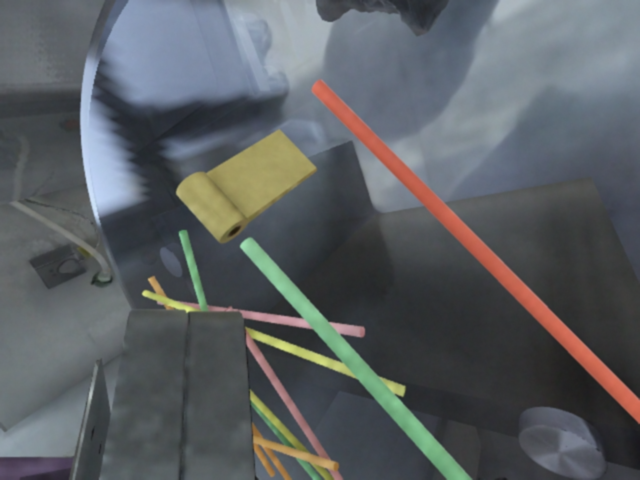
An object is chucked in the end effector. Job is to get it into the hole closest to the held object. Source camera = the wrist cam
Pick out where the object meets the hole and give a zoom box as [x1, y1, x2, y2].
[200, 180, 320, 300]
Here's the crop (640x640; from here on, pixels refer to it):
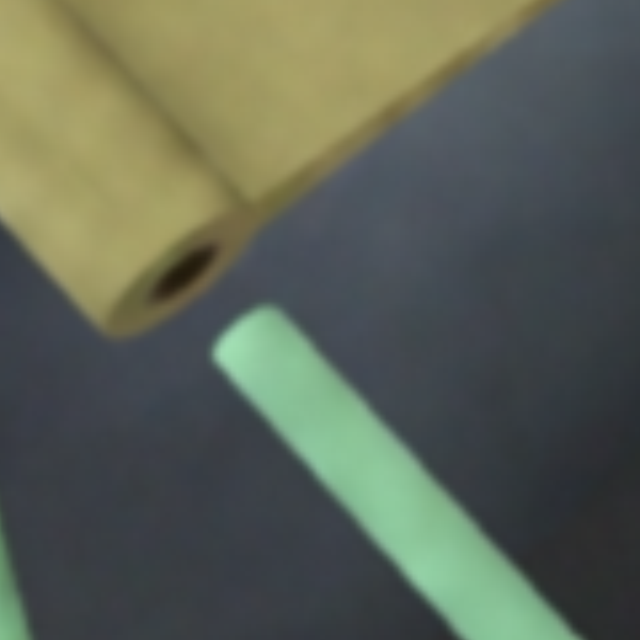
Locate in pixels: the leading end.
[245, 333]
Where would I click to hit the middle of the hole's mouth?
[183, 273]
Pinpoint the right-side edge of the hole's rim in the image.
[216, 246]
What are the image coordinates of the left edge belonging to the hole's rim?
[150, 301]
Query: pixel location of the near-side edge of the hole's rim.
[175, 264]
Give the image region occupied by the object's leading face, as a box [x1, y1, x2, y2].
[213, 305, 277, 361]
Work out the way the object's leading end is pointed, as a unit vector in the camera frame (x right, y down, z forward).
[-0.68, -0.70, 0.21]
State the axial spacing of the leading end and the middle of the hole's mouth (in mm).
8.3 mm
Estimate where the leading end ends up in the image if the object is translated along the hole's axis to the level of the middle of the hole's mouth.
[174, 254]
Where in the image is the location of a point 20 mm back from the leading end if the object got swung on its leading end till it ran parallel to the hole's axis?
[422, 529]
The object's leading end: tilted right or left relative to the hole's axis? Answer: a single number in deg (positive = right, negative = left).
0
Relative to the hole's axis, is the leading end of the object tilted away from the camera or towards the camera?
Away
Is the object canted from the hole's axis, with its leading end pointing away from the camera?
Yes
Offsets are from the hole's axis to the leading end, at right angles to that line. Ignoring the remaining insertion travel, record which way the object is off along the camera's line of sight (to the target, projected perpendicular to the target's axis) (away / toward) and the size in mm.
Toward, 5.5 mm
